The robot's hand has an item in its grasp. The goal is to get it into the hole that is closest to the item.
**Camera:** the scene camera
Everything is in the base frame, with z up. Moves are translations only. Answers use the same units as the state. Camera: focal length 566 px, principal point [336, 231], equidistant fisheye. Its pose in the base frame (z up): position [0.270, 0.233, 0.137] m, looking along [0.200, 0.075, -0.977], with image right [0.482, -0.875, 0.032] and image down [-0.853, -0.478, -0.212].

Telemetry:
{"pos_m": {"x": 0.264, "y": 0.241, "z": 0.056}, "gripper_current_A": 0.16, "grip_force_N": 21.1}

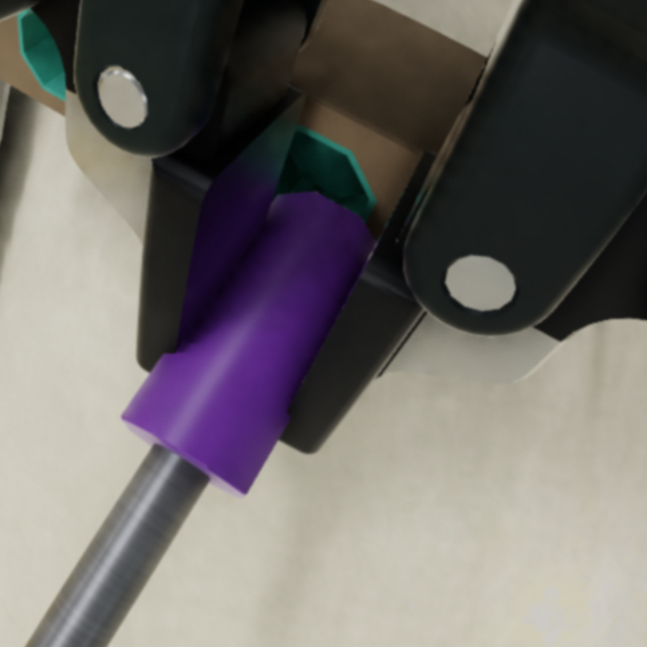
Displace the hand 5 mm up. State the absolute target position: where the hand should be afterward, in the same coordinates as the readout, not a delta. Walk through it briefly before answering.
Now at {"x": 0.264, "y": 0.241, "z": 0.056}
Move by {"x": 0.000, "y": 0.000, "z": 0.005}
x: 0.264 + 0.000 = 0.264
y: 0.241 + 0.000 = 0.241
z: 0.056 + 0.005 = 0.061
Final answer: {"x": 0.264, "y": 0.241, "z": 0.061}
